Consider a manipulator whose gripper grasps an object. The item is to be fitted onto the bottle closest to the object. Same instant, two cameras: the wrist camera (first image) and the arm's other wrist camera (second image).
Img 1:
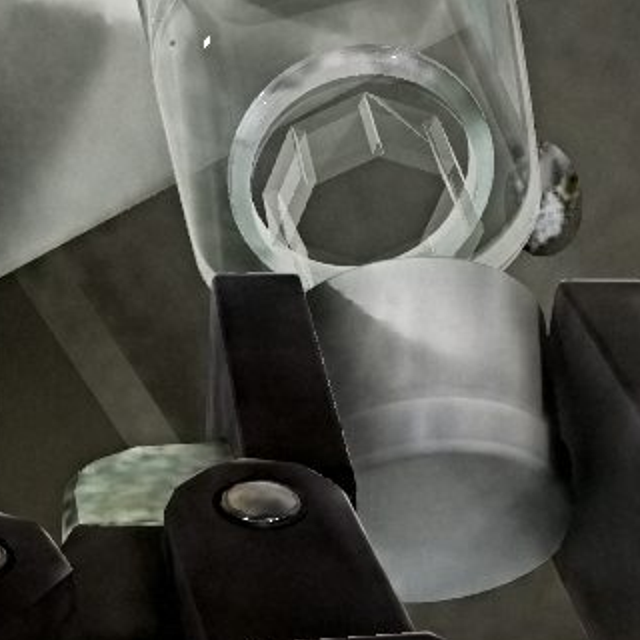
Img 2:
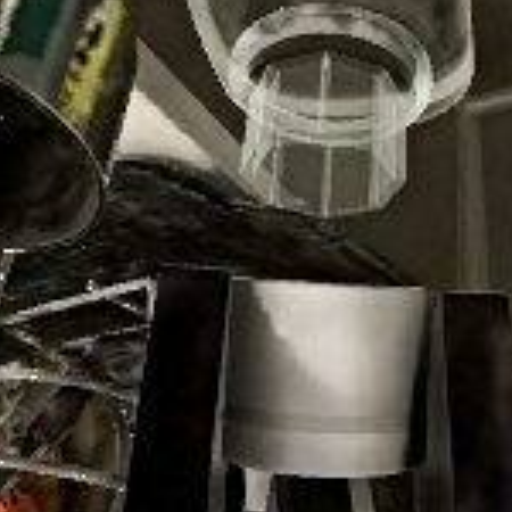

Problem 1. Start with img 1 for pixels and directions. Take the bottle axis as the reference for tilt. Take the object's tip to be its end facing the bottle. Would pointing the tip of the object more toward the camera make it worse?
Yes
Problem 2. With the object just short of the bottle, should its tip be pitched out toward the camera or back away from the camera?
Back away from the camera
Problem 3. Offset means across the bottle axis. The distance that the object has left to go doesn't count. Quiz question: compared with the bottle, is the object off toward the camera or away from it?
Away from it
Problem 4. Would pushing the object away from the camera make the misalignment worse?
Yes
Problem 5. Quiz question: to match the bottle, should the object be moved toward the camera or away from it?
Toward it
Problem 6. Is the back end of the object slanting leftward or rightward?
It slants leftward.
